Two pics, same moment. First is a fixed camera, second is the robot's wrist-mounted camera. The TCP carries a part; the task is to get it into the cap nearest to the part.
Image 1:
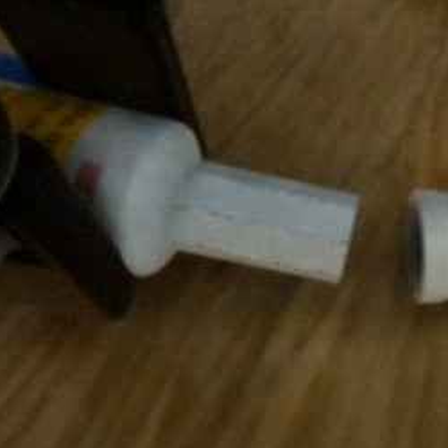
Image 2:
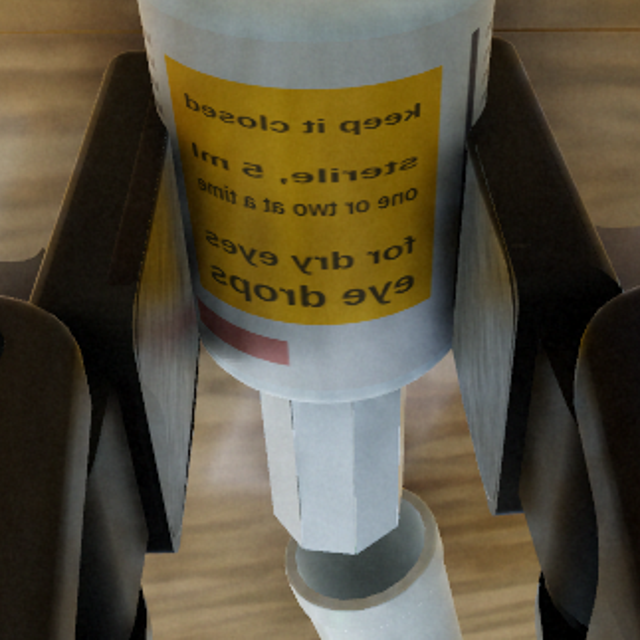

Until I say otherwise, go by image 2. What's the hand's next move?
Tilt the part's back end 11 degrees to the left and 9 degrees away from the viewer, pivoting on its leading end. Shift the part 2.9 mm away from the viewer. Then guide it straight in.
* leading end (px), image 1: (349, 239)
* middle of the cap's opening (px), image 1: (414, 246)
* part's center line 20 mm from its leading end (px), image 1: (229, 213)
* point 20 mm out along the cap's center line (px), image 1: (297, 250)
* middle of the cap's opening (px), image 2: (359, 542)
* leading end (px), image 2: (339, 499)
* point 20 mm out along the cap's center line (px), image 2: (316, 427)
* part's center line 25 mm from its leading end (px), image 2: (332, 342)
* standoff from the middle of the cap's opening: 11.3 mm
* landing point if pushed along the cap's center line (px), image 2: (362, 561)
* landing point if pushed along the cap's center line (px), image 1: (416, 237)
